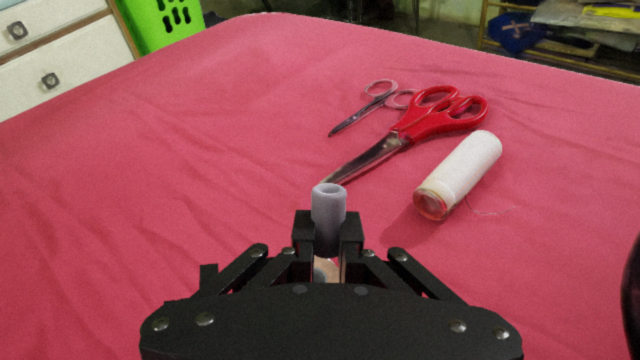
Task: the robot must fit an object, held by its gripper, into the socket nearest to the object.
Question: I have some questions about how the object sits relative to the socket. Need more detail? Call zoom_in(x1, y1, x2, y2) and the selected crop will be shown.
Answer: zoom_in(250, 160, 420, 330)
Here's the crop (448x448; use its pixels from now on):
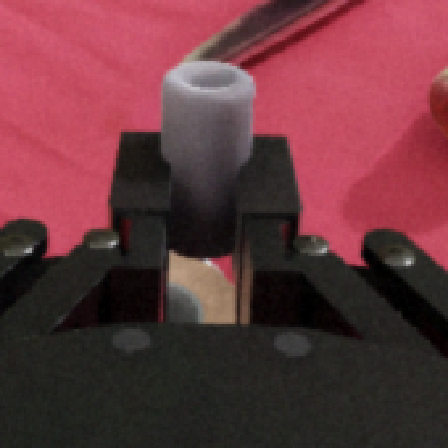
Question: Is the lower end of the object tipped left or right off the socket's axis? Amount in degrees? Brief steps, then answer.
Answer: Lower end at x=202, y=238
20 mm back along its center line: x=207, y=110
If it were straight, that would be at x=182, y=136
The difference has a component of 31.0 px right
At about 7.54 px/mm, that's 31.0 / 7.54 = 4.1 mm
Its tail end leans asin(4.1 / 20) = 12° that way, so its lower end points left
Answer: left, 12°
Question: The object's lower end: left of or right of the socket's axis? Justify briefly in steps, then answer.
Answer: Lower end at x=202, y=238, socket at x=154, y=320
Gap along the axis ≈ 18.0 mm
Pushed straight in, it lands at x=217, y=317
Its miss has a component of 61.8 px right
Scale that way ≈ 6.61 px/mm
Offset = 61.8 / 6.61 = 9.3 mm
Answer: right
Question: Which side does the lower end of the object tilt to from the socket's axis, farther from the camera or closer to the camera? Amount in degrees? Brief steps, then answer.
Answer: Lower end at x=202, y=238
20 mm back along its center line: x=207, y=110
If it were straight, that would be at x=182, y=136
The difference has a component of 26.9 px farther from the camera
At about 5.13 px/mm, that's 26.9 / 5.13 = 5.2 mm
Its tail end leans asin(5.2 / 20) = 15° that way, so its lower end points closer to the camera
Answer: closer, 15°
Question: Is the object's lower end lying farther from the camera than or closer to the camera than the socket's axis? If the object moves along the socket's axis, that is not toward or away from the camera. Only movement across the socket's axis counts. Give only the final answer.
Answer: closer
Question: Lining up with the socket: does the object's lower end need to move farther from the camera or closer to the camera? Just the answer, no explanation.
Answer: farther
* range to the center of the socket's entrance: 18.3 cm
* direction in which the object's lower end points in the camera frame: [-0.03, 0.92, 0.38]
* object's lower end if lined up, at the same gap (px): x=135, y=242
